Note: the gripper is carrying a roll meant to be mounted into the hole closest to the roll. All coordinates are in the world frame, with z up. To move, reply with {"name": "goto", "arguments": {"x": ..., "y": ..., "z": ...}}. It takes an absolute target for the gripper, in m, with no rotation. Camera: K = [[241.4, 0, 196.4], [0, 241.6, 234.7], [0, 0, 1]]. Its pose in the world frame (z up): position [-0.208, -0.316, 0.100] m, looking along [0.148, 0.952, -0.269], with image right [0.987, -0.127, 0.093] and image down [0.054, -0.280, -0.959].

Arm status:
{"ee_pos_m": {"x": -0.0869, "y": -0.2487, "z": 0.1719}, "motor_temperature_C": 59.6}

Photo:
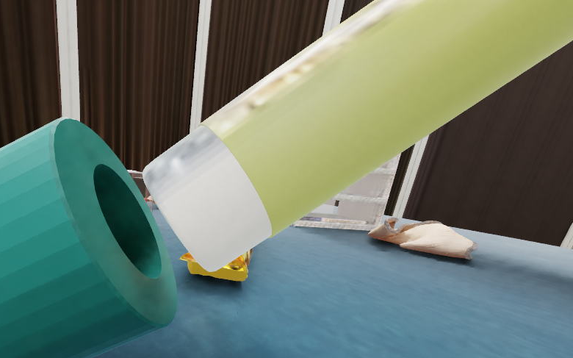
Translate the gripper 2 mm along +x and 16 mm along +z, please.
{"name": "goto", "arguments": {"x": -0.0849, "y": -0.2487, "z": 0.1879}}
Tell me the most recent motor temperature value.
59.6 C
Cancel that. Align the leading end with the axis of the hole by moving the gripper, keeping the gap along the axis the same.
{"name": "goto", "arguments": {"x": -0.0887, "y": -0.2425, "z": 0.1760}}
